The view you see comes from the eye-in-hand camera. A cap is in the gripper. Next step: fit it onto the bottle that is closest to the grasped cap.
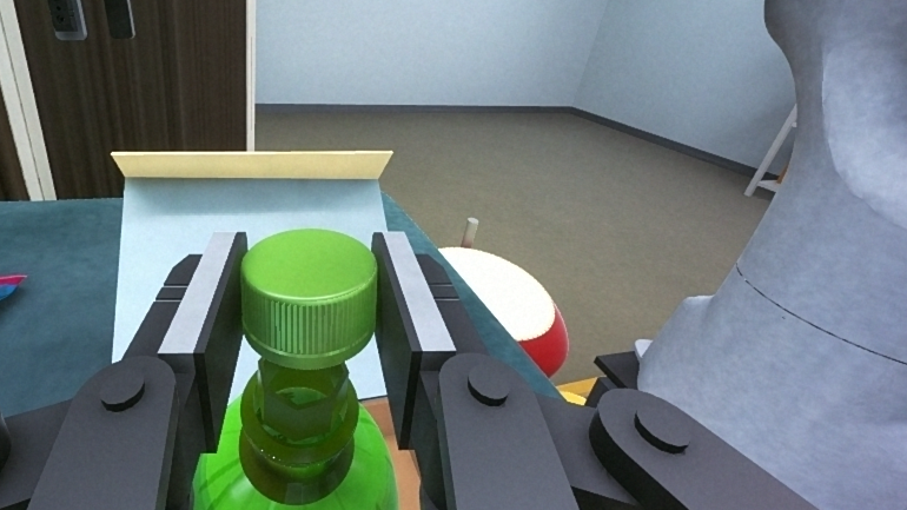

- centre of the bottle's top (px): (303, 366)
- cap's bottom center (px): (309, 317)
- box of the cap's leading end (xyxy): [242, 279, 375, 369]
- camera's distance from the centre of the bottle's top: 12.0 cm
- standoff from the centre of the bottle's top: 24.2 mm
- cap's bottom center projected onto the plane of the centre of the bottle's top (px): (303, 389)

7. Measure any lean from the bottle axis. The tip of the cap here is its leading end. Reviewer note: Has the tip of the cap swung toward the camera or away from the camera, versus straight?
The tip has swung 5° toward the camera.

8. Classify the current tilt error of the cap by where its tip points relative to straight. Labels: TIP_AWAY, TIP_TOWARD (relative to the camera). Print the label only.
TIP_TOWARD

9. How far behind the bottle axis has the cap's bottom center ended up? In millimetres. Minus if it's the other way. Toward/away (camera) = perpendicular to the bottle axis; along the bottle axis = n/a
-6.8

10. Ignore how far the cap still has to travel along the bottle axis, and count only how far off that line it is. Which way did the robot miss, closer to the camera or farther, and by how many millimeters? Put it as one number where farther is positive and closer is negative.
-6.8 mm

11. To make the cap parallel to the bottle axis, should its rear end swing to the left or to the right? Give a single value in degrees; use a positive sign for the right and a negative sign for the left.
4

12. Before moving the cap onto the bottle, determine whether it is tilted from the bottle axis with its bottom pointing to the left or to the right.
right
